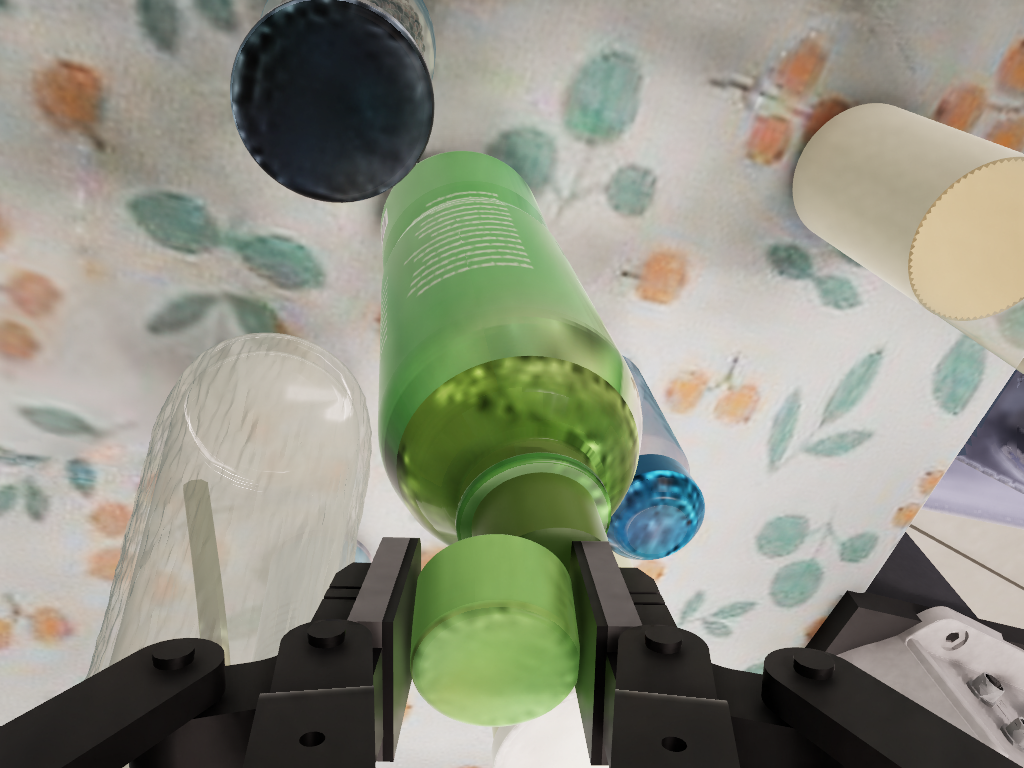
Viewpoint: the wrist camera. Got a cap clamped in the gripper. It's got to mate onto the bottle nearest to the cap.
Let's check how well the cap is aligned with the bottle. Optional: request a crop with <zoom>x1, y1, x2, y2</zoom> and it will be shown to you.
<zoom>310, 328, 750, 768</zoom>
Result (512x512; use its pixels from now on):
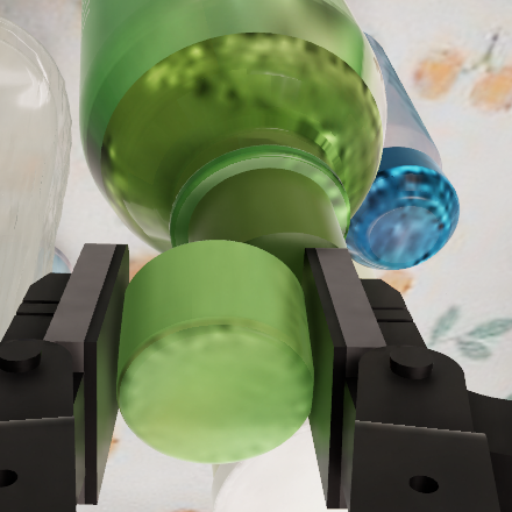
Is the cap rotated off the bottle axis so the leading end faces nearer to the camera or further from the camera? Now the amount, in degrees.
further, 2°
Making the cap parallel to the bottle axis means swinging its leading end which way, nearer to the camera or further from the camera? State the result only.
nearer
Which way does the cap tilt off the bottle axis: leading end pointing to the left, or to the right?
right
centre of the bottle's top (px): [278, 296]
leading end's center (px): [213, 311]
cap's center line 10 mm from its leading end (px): [215, 358]
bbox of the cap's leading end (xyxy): [121, 239, 305, 378]
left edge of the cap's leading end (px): [123, 325]
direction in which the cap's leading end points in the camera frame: [-0.04, -0.48, 0.88]
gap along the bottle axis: 2 mm
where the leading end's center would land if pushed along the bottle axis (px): [212, 304]
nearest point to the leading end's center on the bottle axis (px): [280, 303]
